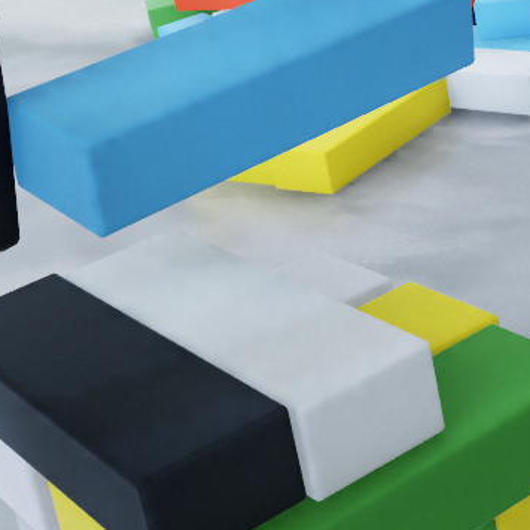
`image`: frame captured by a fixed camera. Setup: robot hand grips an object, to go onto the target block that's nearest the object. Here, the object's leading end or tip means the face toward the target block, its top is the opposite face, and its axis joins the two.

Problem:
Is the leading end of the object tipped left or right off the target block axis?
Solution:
Left
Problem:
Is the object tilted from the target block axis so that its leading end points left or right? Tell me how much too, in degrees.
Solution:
Left, 5°
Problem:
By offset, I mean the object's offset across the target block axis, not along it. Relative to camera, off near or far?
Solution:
Near
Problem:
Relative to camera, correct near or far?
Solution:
Far
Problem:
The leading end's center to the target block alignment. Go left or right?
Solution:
Right
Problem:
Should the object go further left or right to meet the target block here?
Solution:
right
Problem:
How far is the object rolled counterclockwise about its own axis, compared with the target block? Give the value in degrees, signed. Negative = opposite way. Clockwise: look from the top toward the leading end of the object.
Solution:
3
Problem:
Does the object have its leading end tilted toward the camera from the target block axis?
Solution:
No
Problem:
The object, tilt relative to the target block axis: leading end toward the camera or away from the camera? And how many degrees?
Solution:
Away, 8°
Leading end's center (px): (258, 122)
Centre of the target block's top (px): (390, 329)
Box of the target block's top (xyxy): [280, 277, 502, 388]
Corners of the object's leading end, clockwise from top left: (16, 187), (380, 30), (477, 64), (101, 241)
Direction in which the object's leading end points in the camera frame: [0.10, 0.91, 0.39]
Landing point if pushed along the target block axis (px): (308, 357)
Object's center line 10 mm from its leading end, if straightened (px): (240, 35)
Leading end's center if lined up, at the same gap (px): (345, 97)
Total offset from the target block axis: 10.2 mm
